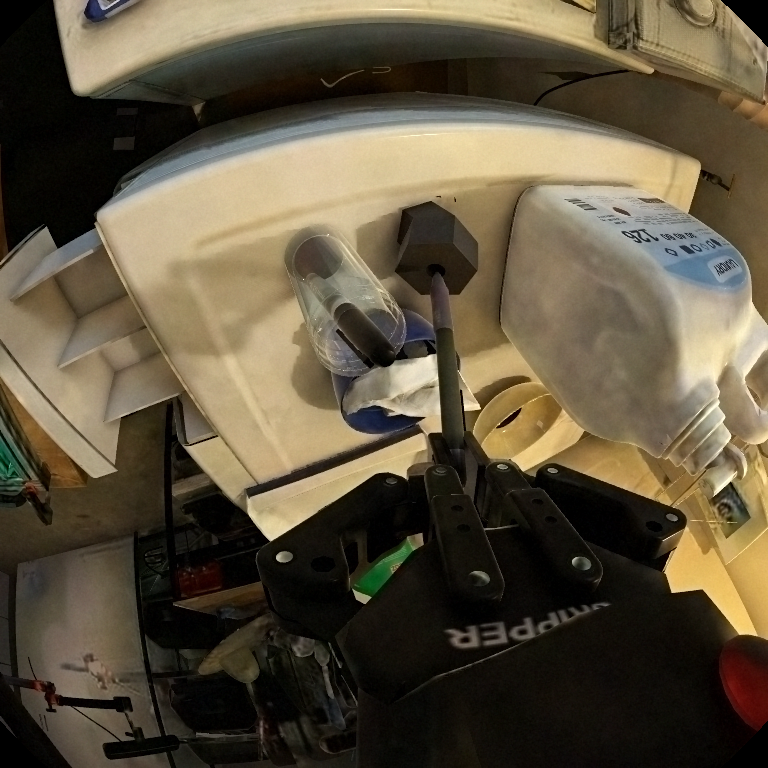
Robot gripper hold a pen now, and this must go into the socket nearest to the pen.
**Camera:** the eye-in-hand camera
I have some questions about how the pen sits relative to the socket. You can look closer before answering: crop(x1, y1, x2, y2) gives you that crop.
crop(390, 220, 490, 320)
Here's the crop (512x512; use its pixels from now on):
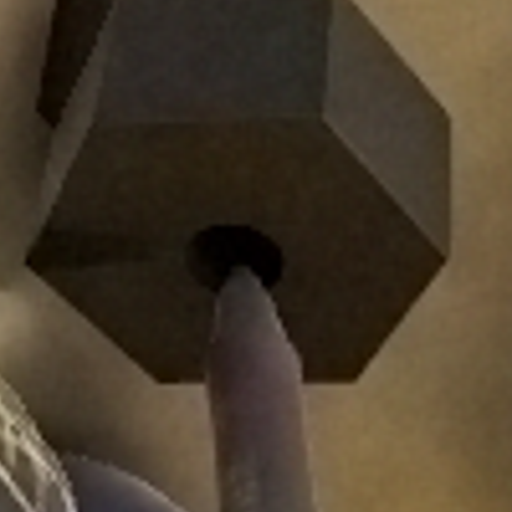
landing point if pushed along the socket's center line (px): (243, 239)
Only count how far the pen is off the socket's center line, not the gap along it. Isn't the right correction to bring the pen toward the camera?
No
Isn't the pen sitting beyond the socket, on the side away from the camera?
No
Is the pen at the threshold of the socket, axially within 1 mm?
no
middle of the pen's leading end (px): (239, 272)
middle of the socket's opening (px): (233, 261)
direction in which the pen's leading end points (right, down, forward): [0.01, -0.87, 0.49]
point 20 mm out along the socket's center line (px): (219, 377)
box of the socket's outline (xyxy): [183, 224, 283, 295]
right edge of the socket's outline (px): (284, 267)
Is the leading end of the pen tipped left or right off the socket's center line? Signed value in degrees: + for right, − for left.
-9
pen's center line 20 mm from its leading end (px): (254, 388)
